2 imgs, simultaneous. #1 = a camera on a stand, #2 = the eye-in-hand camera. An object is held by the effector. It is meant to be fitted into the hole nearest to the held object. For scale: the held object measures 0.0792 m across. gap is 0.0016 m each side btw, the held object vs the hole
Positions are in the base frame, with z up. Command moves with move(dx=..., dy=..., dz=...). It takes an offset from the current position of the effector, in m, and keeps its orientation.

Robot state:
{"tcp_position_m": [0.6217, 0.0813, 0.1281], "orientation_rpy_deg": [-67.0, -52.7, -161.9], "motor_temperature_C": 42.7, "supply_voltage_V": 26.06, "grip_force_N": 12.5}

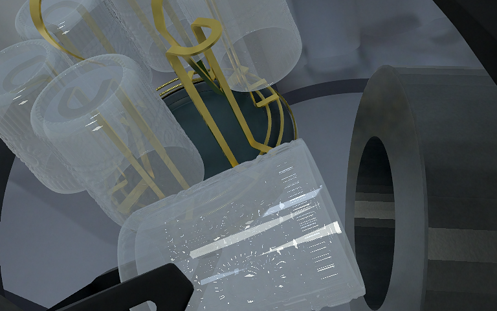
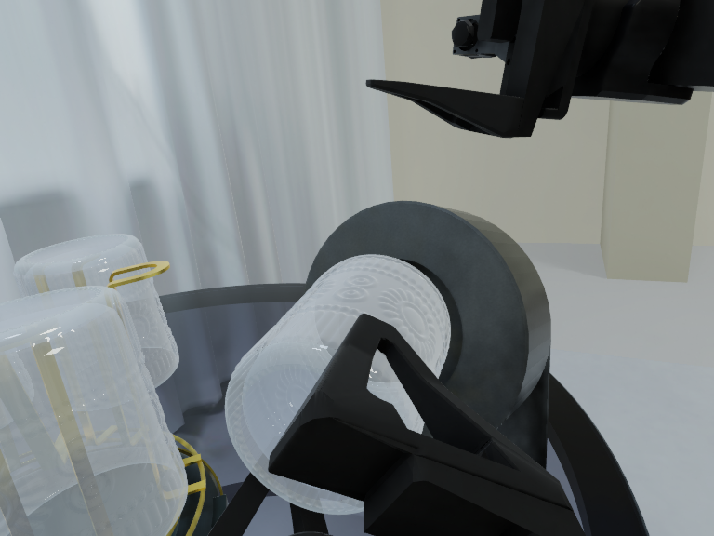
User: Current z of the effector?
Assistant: 0.1281 m
